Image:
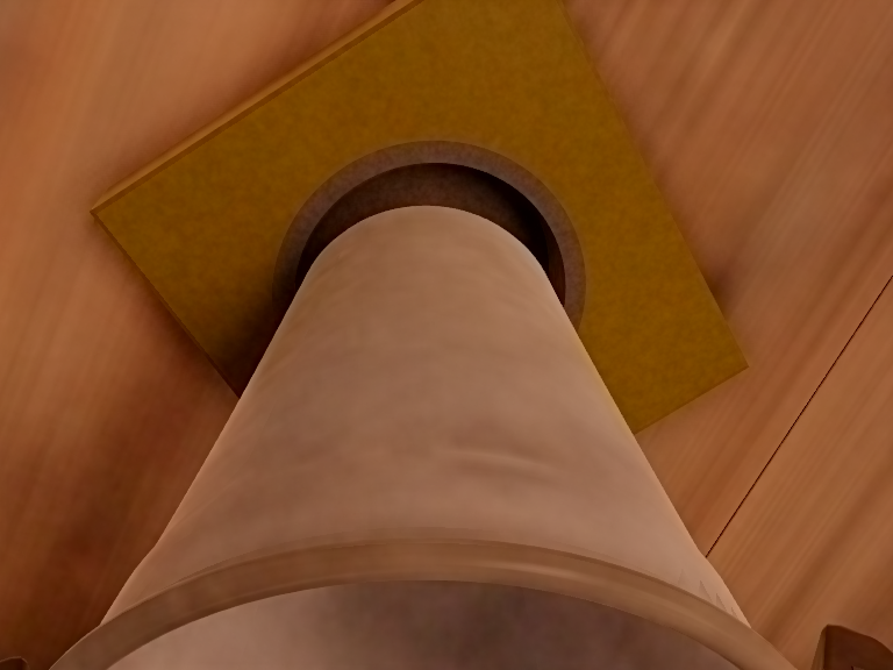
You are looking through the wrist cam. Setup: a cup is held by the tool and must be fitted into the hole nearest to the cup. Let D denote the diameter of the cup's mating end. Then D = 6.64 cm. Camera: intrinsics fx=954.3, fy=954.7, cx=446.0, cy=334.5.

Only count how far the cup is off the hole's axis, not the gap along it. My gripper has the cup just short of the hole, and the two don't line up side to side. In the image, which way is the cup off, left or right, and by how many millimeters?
Left, 3 mm
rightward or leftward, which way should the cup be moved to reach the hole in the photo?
rightward
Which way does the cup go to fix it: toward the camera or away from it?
Away from the camera, 2 mm.
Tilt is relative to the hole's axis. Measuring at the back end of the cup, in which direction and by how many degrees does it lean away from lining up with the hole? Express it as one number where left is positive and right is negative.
+10°
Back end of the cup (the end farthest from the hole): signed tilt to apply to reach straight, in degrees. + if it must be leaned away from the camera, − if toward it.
-8°
